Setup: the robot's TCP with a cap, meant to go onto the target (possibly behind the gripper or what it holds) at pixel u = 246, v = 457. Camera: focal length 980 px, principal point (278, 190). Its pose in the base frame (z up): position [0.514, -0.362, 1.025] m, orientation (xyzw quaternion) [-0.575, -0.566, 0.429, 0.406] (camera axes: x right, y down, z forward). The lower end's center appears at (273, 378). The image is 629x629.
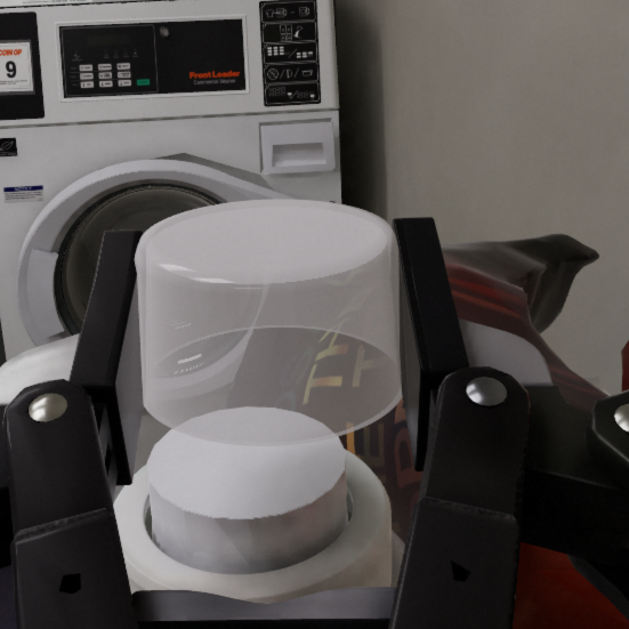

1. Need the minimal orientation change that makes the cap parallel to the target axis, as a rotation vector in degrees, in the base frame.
[0, 3, 0]
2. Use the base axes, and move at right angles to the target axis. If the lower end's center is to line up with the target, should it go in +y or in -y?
-y
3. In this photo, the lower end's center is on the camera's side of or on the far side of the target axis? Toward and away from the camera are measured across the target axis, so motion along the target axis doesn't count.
Camera's side
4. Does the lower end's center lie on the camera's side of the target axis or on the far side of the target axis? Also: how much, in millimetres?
21.6 mm to the camera's side
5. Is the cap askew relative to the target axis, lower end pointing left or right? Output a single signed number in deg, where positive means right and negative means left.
0
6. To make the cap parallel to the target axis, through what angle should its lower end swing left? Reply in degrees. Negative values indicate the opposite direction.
0
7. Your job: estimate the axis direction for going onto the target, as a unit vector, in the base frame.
[0.00, 0.00, -1.00]
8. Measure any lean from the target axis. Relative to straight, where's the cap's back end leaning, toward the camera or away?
It's leaning away from the camera.
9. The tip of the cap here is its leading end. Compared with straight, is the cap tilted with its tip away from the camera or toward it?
It's tilted with its tip toward the camera.
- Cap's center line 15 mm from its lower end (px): (269, 297)
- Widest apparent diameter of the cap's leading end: 268 px
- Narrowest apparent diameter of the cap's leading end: 119 px
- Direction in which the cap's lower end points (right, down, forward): [0.04, 0.97, 0.26]
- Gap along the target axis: 29.1 mm
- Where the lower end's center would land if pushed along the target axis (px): (279, 522)
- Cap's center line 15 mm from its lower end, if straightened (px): (270, 298)
